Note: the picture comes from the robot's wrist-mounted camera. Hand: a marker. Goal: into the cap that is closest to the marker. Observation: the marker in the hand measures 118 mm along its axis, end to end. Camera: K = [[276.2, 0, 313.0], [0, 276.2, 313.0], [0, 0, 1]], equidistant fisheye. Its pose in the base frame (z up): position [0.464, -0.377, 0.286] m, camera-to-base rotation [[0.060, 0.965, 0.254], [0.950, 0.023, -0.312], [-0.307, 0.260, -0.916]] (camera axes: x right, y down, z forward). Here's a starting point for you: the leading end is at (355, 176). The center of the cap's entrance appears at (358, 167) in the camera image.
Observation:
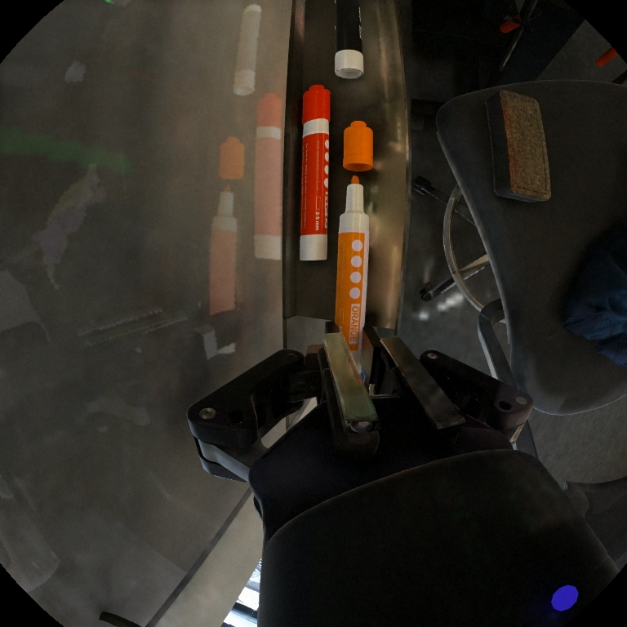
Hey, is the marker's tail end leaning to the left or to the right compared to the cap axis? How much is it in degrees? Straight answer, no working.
Right, 1°
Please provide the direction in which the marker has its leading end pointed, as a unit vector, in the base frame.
[-0.99, 0.04, -0.16]
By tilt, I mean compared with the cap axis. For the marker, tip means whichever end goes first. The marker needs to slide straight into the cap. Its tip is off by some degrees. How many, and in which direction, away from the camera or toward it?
6 degrees, away from the camera.
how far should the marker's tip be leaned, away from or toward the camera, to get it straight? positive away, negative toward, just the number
-6°
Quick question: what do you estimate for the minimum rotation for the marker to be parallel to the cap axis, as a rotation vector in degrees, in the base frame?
[1, 6, -2]
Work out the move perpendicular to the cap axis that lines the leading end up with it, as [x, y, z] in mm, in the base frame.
[0.3, 0.9, -4.5]
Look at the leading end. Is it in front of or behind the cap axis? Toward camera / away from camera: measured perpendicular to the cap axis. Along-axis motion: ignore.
In front
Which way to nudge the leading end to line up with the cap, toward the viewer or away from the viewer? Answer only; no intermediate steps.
Away
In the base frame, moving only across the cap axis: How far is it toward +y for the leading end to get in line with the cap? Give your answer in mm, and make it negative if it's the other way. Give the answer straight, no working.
1
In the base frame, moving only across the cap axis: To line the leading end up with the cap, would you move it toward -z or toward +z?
-z
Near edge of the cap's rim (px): (358, 163)
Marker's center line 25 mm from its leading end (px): (355, 216)
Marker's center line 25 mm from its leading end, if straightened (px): (354, 217)
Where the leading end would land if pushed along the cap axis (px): (355, 164)
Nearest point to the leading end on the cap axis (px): (357, 178)
